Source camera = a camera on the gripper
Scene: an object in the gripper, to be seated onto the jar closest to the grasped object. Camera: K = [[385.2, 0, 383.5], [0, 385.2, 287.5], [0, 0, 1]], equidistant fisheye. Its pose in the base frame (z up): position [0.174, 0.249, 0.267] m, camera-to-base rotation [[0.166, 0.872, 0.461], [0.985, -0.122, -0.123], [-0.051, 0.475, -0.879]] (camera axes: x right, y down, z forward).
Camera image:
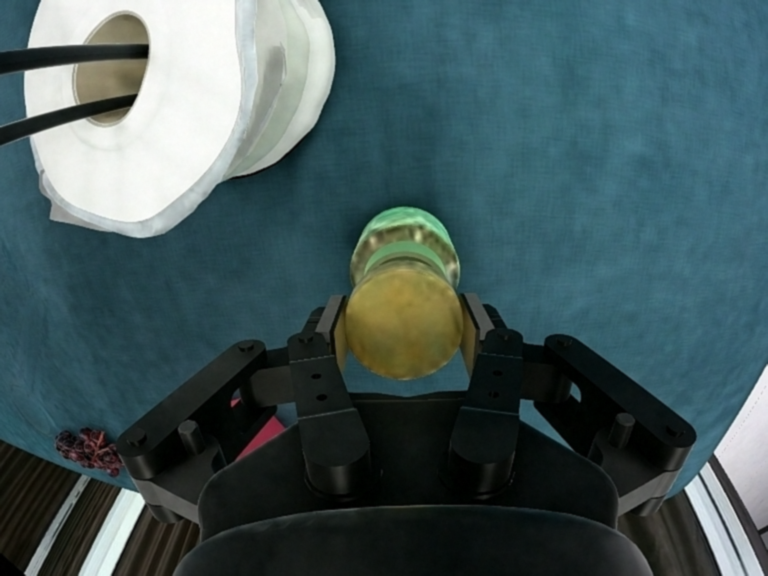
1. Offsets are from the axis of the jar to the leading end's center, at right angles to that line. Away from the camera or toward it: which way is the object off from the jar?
toward
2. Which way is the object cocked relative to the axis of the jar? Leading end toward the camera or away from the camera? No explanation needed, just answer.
away
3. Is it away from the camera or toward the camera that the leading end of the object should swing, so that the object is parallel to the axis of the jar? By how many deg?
toward, 10 deg
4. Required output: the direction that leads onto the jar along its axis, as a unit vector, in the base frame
[0.00, 0.00, -1.00]
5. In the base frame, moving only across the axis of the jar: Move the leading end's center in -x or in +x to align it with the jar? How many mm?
+x, 3.5 mm
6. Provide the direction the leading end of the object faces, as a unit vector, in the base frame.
[0.18, -0.04, -0.98]
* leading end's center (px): (403, 314)
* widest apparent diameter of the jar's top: 87 px
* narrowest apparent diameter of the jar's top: 76 px
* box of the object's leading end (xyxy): [347, 260, 458, 363]
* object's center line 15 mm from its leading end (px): (403, 329)
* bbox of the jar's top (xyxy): [361, 251, 448, 327]
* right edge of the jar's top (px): (448, 291)
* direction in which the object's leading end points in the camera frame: [0.04, -0.31, 0.95]
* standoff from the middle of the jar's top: 26.5 mm
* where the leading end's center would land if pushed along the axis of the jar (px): (403, 285)
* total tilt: 10 deg
